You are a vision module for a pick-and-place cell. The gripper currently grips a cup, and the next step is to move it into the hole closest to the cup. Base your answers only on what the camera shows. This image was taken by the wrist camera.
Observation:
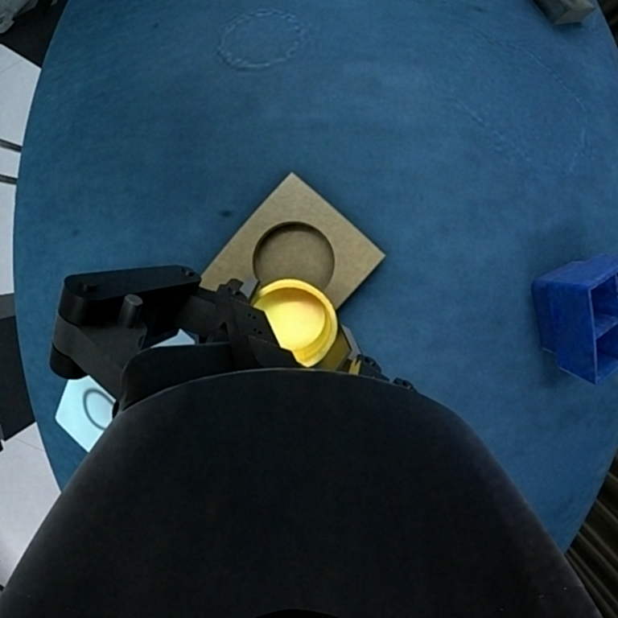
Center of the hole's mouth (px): (293, 262)
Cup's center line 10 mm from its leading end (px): (289, 322)
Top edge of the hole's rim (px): (293, 221)
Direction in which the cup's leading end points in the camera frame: [-0.04, -0.30, 0.95]
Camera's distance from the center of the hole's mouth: 18.0 cm
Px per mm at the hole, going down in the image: 1.8
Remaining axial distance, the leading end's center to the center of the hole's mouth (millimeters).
Hard to tell from nearly end-on: probably 5 to 24 mm. A look from the side would help.
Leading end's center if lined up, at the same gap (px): (292, 262)
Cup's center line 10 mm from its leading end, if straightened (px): (288, 319)
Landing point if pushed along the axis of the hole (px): (290, 313)
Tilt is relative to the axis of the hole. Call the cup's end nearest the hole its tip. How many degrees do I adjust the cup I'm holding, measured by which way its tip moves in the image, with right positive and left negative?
4°
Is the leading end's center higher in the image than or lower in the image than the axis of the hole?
Lower
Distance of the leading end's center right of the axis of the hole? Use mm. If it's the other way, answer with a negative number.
-1.4
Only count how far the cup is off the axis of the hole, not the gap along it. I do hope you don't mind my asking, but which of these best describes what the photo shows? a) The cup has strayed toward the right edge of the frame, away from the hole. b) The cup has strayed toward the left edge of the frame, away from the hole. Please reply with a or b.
b
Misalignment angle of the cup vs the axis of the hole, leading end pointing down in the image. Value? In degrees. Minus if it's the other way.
-10
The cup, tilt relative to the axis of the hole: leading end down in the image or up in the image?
Up
